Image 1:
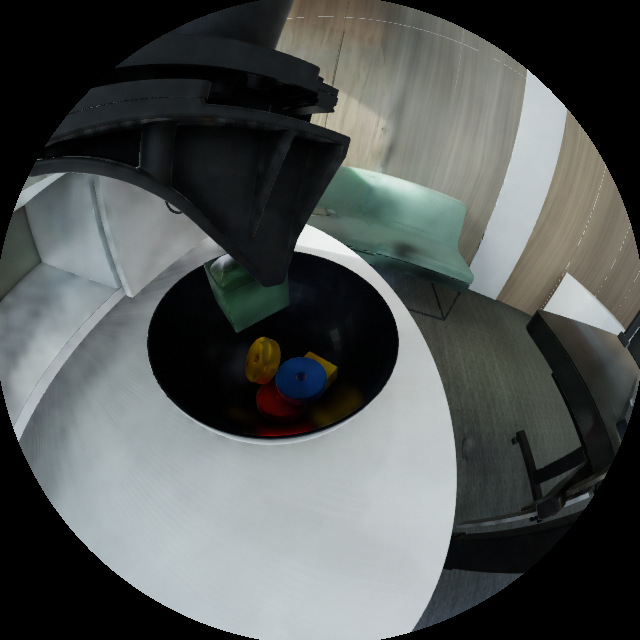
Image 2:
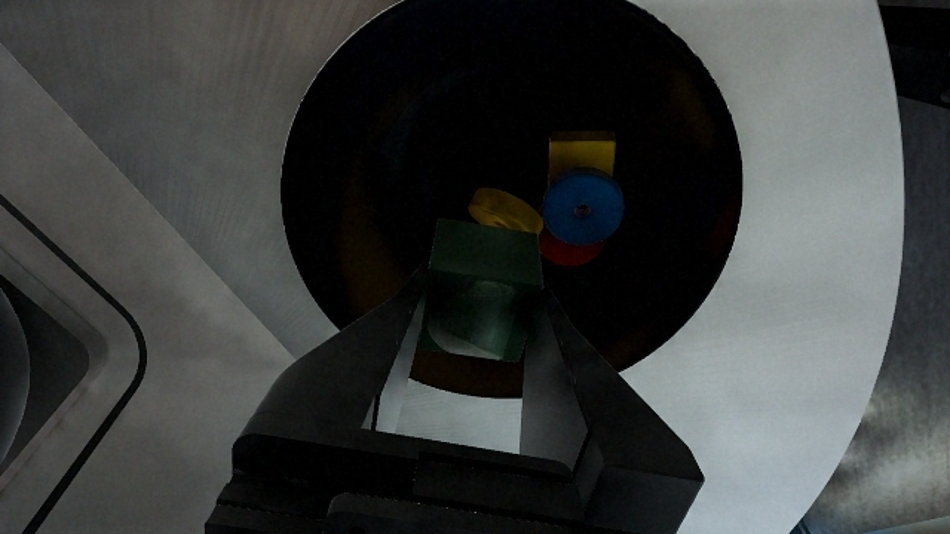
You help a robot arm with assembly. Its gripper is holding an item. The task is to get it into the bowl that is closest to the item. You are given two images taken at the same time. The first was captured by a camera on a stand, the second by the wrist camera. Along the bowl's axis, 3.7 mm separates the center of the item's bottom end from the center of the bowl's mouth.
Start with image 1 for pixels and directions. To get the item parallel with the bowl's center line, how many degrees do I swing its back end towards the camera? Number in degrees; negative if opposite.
-5
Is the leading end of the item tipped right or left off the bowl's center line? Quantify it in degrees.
Right, 6°
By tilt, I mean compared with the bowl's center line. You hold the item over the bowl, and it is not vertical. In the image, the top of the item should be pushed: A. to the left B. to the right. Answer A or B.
B
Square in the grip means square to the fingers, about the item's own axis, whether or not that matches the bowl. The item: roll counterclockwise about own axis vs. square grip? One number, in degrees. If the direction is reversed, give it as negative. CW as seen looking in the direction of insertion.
1
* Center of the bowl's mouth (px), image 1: (272, 306)
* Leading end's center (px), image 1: (250, 301)
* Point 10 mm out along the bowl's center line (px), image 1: (272, 294)
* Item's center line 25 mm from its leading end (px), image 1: (243, 270)
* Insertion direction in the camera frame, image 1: [-0.14, 0.72, 0.68]
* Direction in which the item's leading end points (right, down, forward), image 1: [-0.05, 0.66, 0.75]
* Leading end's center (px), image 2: (479, 264)
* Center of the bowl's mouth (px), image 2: (505, 237)
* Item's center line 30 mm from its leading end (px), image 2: (477, 319)
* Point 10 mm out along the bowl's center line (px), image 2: (506, 249)
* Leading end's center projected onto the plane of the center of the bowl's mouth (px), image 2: (480, 260)
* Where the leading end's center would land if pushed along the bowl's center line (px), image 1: (251, 306)
